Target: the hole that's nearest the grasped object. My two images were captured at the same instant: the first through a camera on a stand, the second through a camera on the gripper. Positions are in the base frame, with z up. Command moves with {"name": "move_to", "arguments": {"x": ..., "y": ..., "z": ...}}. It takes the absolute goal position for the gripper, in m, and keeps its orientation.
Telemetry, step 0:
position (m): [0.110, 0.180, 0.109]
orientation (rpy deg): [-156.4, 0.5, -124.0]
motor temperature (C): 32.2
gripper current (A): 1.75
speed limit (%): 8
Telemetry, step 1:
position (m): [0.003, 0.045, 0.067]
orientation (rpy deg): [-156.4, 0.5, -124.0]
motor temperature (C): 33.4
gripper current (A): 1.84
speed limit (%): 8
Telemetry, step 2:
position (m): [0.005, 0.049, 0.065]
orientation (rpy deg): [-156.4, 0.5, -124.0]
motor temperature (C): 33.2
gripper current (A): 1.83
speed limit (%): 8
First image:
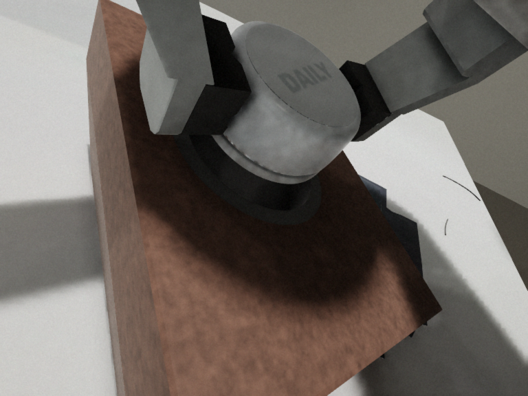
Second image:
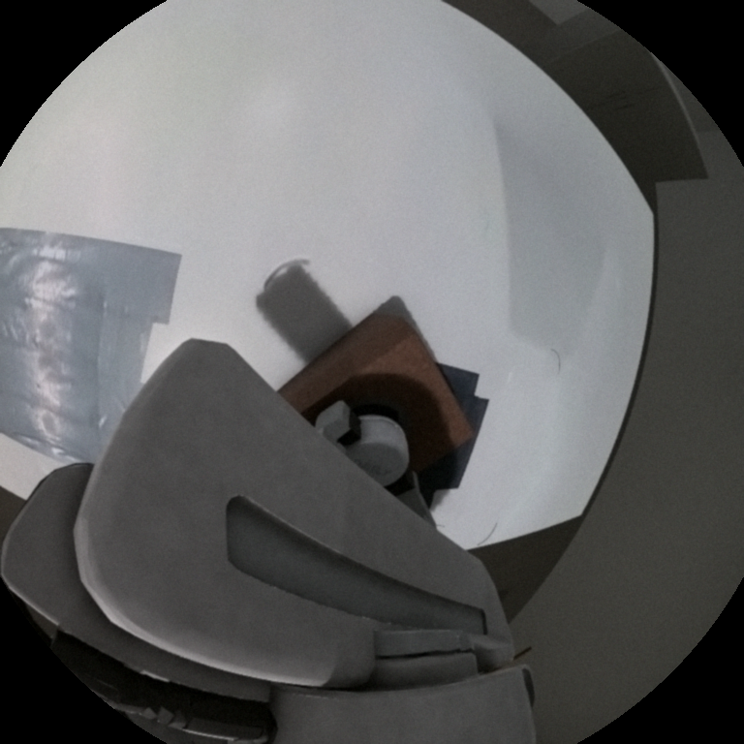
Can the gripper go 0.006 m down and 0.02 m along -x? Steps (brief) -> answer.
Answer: Now at [0.005, 0.049, 0.065]
Move by [-0.020, 0.000, -0.006]
x: 0.005 - 0.020 = -0.015
y: 0.049 + 0.000 = 0.049
z: 0.065 - 0.006 = 0.059
=> {"name": "move_to", "arguments": {"x": -0.015, "y": 0.049, "z": 0.059}}

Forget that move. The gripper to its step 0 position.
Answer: {"name": "move_to", "arguments": {"x": 0.110, "y": 0.180, "z": 0.109}}
